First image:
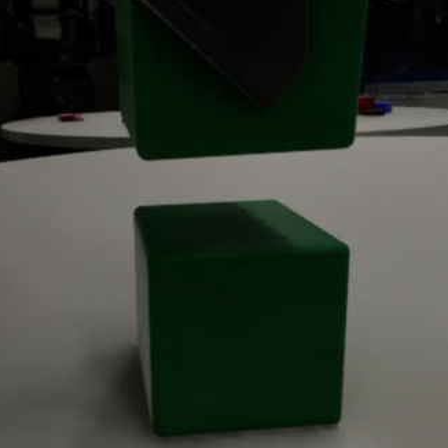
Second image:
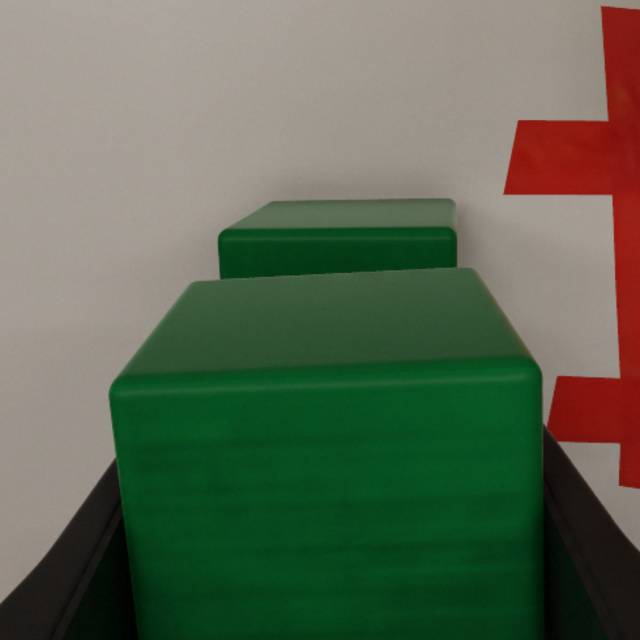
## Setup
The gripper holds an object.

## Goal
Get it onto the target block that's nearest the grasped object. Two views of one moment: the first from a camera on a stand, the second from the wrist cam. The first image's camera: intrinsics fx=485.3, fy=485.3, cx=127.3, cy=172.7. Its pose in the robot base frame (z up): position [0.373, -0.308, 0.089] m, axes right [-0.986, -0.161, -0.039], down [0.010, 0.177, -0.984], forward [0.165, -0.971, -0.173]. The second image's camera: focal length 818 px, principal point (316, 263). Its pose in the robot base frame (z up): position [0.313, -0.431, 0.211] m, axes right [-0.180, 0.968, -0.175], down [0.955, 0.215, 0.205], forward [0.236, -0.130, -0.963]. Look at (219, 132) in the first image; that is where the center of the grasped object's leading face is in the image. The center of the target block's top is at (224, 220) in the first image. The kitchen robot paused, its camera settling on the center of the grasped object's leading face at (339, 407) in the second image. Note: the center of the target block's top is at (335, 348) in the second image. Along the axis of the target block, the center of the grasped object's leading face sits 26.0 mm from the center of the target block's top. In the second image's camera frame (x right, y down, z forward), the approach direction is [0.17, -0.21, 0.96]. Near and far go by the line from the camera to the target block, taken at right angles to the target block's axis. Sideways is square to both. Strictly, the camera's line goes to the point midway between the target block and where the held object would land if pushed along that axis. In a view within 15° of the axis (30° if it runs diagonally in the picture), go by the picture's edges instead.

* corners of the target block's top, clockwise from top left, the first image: (133, 205), (277, 197), (351, 242), (149, 254)
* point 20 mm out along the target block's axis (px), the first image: (224, 151)
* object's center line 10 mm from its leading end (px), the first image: (220, 95)
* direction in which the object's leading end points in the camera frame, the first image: [0.04, 0.95, 0.31]
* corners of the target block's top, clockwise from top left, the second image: (215, 233), (454, 231), (455, 462), (229, 453)
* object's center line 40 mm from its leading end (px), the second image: (335, 526)
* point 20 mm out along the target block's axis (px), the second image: (319, 381)
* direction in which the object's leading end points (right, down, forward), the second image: [0.04, -0.21, 0.98]
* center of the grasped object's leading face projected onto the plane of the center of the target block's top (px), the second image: (357, 360)
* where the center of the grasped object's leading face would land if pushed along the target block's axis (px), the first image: (219, 225)
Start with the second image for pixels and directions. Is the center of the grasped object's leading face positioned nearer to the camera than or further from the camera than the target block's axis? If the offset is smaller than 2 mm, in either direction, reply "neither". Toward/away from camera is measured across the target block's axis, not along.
neither
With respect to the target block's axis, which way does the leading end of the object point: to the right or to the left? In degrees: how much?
left, 7 degrees
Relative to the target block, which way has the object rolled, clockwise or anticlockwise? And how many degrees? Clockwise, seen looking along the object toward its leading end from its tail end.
anticlockwise, 1 degree
